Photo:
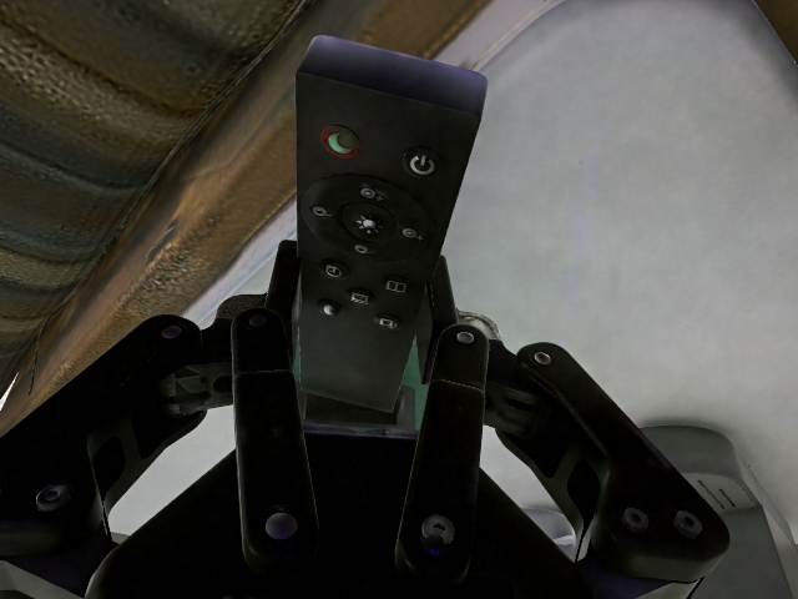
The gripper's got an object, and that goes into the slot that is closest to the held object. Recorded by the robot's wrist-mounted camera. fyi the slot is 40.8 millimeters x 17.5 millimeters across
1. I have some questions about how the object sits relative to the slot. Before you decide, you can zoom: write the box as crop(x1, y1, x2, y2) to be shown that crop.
crop(190, 80, 570, 460)
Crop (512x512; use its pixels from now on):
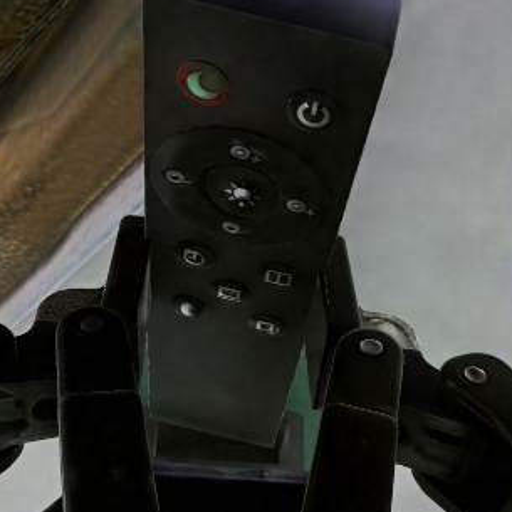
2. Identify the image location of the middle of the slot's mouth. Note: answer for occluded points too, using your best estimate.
(222, 434)
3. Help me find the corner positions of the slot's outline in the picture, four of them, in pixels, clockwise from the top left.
(158, 404), (289, 413), (289, 465), (152, 456)
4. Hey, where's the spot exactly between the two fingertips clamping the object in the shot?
(232, 254)
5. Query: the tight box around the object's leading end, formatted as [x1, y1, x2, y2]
[151, 380, 279, 447]
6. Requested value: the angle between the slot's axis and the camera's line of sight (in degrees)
26.9
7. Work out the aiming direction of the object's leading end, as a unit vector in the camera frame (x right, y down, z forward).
[-0.13, 0.55, 0.83]
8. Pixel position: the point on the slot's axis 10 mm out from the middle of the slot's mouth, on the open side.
(225, 418)
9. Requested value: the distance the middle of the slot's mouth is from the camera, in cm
24.9 cm
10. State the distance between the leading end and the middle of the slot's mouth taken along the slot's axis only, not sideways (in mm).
1
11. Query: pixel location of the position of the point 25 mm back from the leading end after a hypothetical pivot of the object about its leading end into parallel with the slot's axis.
(223, 370)
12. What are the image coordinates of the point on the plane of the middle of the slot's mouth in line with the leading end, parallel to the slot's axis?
(216, 413)
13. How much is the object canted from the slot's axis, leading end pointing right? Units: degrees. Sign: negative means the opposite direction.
0.2
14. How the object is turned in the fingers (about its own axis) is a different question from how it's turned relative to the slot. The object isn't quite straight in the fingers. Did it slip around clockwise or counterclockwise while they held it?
It slipped around clockwise, 11.0 degrees.
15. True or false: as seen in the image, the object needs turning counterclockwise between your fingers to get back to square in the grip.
True
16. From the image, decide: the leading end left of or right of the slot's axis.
left
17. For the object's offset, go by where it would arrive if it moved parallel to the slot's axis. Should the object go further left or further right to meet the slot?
right
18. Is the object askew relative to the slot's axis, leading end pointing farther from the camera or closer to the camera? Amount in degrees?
3.0° farther
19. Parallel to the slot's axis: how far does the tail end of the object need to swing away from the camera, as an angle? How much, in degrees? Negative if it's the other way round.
3.0
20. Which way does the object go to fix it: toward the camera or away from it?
Toward the camera, 7 mm.
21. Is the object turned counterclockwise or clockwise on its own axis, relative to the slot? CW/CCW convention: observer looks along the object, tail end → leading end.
clockwise
